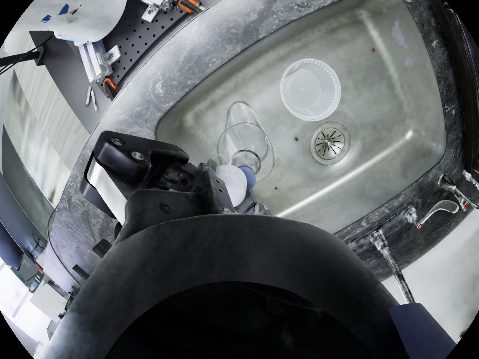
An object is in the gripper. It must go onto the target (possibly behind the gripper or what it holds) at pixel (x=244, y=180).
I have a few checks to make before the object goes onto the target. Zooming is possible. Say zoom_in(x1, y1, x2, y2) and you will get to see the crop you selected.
zoom_in(180, 120, 280, 220)
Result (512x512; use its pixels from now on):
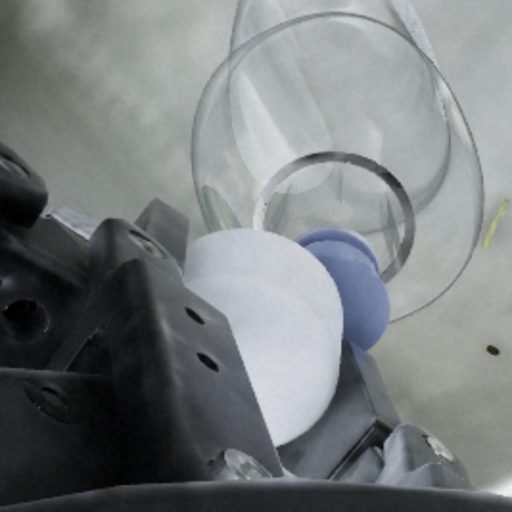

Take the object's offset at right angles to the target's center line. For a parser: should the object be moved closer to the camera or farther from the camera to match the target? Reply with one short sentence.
It should be moved closer to the camera.

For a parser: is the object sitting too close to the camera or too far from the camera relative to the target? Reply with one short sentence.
It is too far from the camera.

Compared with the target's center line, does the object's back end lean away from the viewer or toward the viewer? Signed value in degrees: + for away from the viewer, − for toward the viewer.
-1

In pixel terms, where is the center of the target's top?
(328, 310)

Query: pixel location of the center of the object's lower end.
(246, 316)

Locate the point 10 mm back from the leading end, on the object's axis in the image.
(240, 346)

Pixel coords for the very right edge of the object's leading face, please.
(341, 330)

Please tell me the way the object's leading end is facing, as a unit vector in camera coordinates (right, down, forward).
[0.06, -0.46, 0.89]

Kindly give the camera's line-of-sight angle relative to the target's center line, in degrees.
29°

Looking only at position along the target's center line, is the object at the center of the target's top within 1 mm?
Yes

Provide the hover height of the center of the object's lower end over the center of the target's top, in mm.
1.0 mm

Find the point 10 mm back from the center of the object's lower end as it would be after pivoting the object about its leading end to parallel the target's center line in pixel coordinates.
(240, 347)

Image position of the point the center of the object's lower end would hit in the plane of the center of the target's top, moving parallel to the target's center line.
(247, 313)

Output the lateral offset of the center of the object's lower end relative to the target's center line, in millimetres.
13.5 mm
